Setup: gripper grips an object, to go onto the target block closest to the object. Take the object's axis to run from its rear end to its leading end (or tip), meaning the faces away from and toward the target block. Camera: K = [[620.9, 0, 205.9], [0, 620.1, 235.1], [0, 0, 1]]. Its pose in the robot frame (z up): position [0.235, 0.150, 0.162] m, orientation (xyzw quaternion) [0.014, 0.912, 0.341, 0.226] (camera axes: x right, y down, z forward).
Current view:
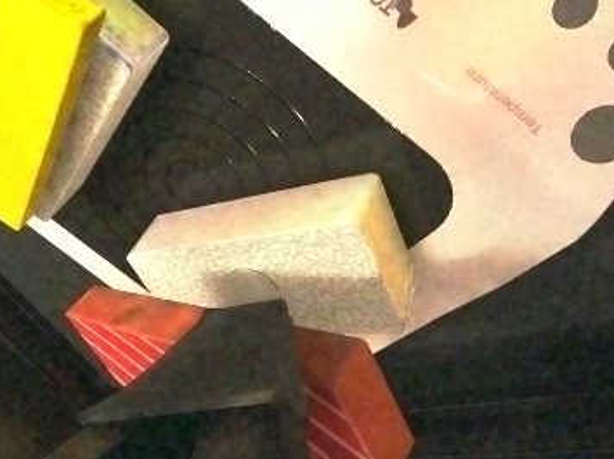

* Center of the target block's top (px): (252, 293)
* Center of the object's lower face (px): (227, 348)
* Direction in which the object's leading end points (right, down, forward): [0.59, -0.63, 0.49]
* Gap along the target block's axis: 36.4 mm
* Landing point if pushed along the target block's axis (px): (284, 234)
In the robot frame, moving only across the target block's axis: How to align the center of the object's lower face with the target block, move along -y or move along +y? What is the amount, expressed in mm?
22.5 mm +y
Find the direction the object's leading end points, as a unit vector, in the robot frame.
[-0.24, -0.08, -0.97]
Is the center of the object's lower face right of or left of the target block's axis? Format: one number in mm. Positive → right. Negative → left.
0.5
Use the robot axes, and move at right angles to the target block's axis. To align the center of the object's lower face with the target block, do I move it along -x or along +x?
+x
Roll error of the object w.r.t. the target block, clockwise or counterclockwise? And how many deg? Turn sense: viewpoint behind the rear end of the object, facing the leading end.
0°
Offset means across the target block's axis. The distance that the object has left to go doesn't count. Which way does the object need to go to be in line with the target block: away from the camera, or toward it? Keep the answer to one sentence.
It needs to go away from the camera.
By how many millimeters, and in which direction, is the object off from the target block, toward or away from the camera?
25.3 mm toward the camera
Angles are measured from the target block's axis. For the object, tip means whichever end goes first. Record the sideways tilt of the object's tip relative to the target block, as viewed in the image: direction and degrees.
Right, 11°
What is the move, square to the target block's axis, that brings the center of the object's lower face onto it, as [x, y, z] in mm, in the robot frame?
[11.5, 22.5, 0.0]
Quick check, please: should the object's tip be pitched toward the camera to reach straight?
No
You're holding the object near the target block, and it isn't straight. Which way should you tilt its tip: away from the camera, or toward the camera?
away
